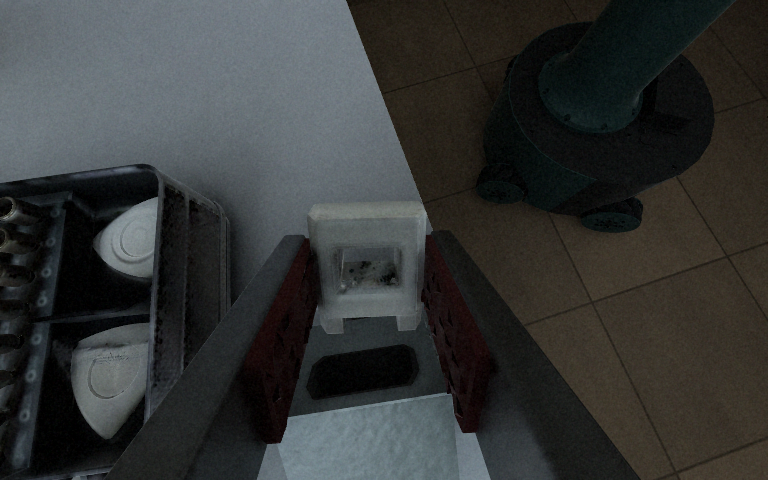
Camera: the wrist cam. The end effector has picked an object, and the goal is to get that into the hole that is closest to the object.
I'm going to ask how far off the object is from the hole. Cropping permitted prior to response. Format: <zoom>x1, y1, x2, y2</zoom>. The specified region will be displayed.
<zoom>270, 150, 600, 480</zoom>
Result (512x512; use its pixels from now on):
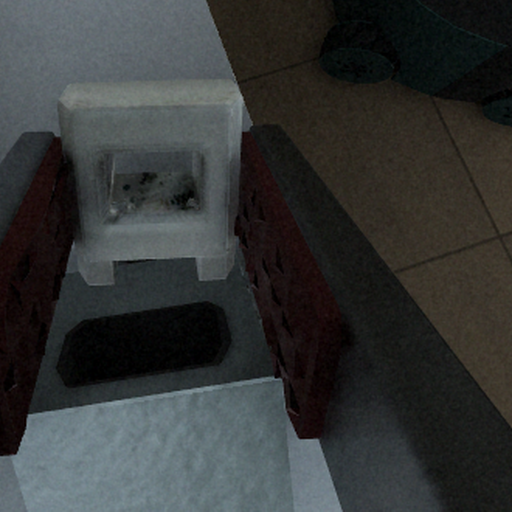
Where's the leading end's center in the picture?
(157, 267)
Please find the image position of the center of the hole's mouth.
(144, 340)
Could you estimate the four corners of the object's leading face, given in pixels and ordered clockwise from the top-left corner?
(87, 251), (225, 245), (235, 285), (79, 292)
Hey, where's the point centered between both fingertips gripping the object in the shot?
(154, 177)
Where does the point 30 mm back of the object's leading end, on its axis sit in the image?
(150, 109)
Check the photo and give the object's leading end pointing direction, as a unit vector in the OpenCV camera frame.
[0.02, 0.92, 0.39]
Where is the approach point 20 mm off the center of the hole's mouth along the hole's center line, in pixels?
(126, 242)
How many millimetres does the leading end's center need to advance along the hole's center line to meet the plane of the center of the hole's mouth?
13.4 mm
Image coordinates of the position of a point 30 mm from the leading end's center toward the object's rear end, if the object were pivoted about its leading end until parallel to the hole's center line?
(129, 104)
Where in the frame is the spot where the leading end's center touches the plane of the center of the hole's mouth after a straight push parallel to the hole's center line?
(168, 330)
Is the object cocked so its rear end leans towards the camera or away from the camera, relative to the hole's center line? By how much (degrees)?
Towards, 8.8°
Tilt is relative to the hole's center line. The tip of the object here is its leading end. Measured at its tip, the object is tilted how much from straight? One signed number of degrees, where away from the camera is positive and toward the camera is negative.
+8.8°
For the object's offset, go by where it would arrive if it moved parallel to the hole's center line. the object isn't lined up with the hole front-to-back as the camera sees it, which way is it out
back, away from the camera
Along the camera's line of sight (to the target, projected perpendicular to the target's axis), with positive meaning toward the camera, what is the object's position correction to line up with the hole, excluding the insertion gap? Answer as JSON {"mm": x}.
{"mm": 1.2}
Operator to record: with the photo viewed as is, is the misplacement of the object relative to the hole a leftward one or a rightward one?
Rightward
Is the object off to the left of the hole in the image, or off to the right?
It's off to the right.
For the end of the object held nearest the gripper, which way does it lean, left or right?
right
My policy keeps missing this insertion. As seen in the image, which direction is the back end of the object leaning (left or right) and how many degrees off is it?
Right, 5.5 degrees
